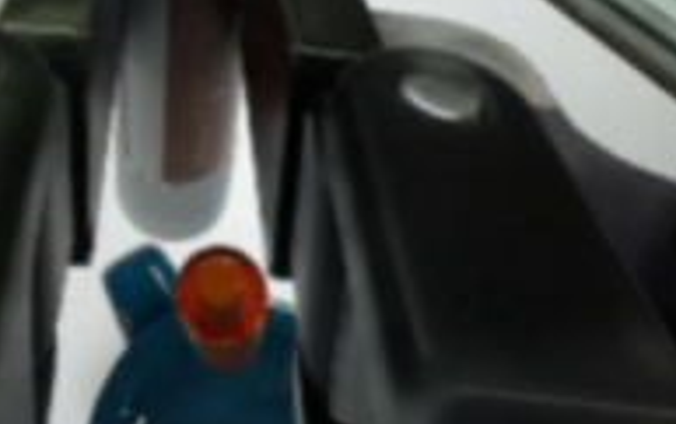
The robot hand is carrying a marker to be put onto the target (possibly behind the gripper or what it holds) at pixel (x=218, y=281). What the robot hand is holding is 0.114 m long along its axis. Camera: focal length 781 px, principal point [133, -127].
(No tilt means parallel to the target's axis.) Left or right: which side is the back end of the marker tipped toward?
Right
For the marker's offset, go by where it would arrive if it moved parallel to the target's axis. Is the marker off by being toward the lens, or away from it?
Toward the lens, 1.5 mm.
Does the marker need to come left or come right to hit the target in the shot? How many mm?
Right, 5.3 mm
